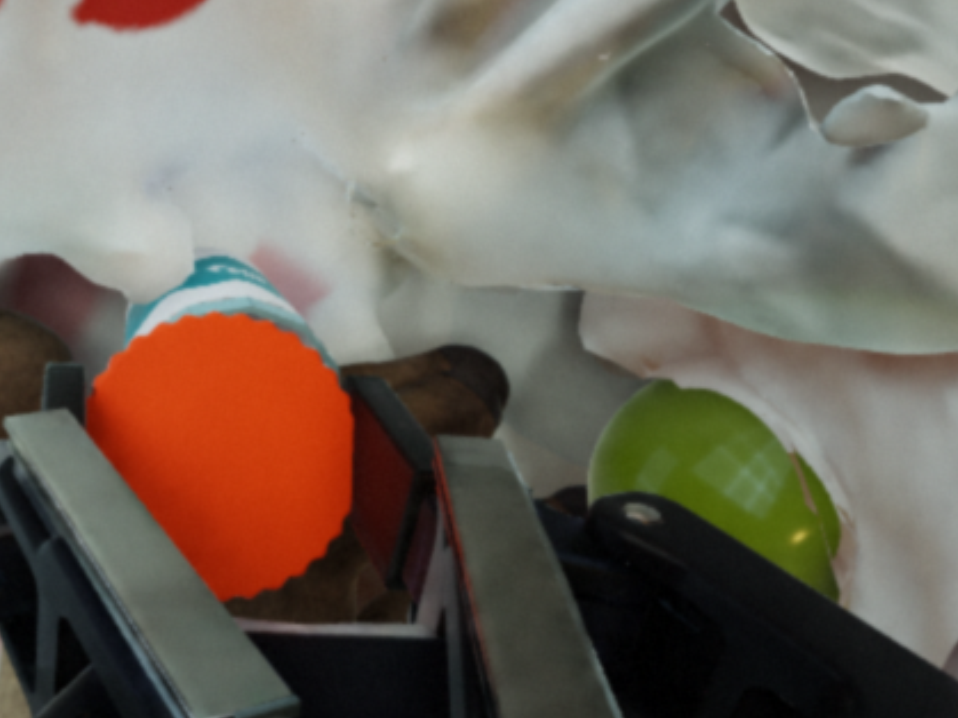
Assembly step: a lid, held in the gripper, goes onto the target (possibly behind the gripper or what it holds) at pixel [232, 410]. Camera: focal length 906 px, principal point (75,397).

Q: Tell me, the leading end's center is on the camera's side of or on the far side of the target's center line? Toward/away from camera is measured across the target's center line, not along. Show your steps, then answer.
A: Leading end at (212,454), target at (232,410)
Gap along the axis ≈ 20.4 mm
Pushed straight on, it lands at (198,404)
Its miss has a component of 15.5 px towards the camera
Scale that way ≈ 4.26 px/mm
Offset = 15.5 / 4.26 = 3.6 mm
Answer: camera's side
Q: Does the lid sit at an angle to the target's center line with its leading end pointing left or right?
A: left
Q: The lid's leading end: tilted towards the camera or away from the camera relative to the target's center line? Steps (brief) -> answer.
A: Leading end at (212,454)
10 mm back along its center line: (222,456)
If it were straight, that would be at (219,483)
The difference has a component of 21.1 px towards the camera
At about 4.85 px/mm, that's 21.1 / 4.85 = 4.4 mm
Its rear end leans asin(4.4 / 10) = 26° that way, so its leading end points away from the camera
Answer: away
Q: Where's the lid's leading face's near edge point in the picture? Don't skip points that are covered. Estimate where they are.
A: (159,324)
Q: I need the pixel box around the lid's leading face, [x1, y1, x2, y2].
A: [73, 316, 349, 593]
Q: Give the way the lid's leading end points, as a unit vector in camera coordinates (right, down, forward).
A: [-0.03, 0.02, 1.00]
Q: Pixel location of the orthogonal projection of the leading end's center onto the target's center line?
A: (249,461)
